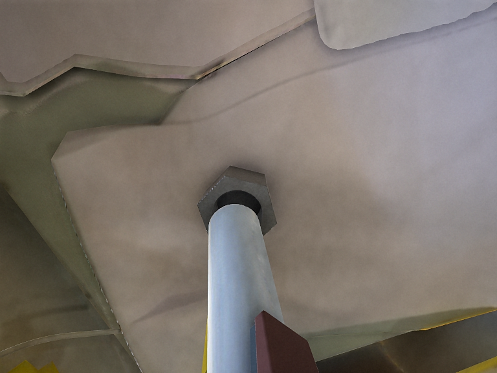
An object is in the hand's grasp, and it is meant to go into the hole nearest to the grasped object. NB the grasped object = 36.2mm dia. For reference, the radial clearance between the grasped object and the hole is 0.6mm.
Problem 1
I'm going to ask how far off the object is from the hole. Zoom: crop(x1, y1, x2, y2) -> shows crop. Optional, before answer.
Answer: crop(90, 73, 390, 373)
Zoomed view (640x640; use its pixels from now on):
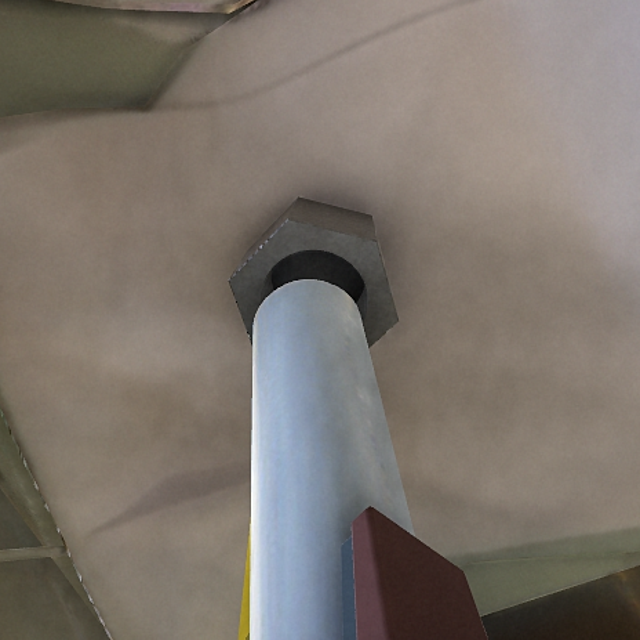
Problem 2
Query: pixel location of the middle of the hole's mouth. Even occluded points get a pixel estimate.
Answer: [314, 301]
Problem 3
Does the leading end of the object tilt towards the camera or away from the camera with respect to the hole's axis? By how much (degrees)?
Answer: 5° towards
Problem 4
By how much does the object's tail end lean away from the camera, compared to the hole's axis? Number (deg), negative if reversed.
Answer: 5
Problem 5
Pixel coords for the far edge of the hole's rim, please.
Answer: [305, 349]
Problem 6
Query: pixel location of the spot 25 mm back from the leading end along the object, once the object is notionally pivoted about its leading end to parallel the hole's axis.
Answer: [300, 359]
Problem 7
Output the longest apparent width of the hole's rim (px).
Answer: 108
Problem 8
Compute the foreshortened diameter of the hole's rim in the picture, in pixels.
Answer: 99
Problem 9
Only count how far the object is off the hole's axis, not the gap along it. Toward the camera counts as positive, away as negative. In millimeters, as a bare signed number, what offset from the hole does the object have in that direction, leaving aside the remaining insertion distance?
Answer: -6
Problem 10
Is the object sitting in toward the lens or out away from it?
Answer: out
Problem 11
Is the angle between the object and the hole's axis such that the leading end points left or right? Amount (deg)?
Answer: 9° left
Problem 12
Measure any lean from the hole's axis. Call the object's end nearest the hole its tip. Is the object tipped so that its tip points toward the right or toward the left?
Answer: Its tip points toward the left.
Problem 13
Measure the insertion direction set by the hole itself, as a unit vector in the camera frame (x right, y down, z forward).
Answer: [0.02, -0.28, 0.96]
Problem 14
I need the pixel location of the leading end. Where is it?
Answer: [307, 322]
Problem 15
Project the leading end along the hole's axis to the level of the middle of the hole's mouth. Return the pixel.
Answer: [308, 316]
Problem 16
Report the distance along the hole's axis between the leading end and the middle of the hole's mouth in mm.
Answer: 5 mm
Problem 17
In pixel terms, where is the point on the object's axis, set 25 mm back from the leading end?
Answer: [312, 367]
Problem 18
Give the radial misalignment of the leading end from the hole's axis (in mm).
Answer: 6
